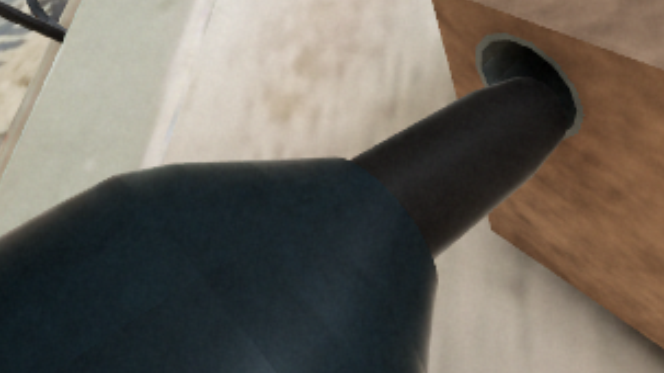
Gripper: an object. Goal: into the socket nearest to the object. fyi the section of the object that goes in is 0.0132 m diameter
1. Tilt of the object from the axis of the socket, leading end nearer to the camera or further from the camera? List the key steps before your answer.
If it were straight, the object would be seen about 62° from end-on
It's seen about 49° from end-on
Its tail end leans 62 - 49 = 13° nearer to the camera, so its leading end points further from the camera
Final answer: Further
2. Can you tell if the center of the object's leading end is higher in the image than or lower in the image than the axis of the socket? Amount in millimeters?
Lower, 2.8 mm
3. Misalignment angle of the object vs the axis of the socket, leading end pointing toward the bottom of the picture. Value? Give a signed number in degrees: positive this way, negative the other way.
+7
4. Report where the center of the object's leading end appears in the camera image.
(532, 112)
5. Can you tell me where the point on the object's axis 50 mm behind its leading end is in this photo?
(191, 347)
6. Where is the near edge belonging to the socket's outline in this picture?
(550, 63)
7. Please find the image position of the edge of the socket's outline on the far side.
(505, 108)
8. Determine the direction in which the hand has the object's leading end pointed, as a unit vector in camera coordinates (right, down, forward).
[0.80, -0.52, 0.31]
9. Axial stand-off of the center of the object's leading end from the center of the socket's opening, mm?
2.1 mm
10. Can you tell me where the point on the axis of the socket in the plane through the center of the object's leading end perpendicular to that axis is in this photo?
(514, 98)
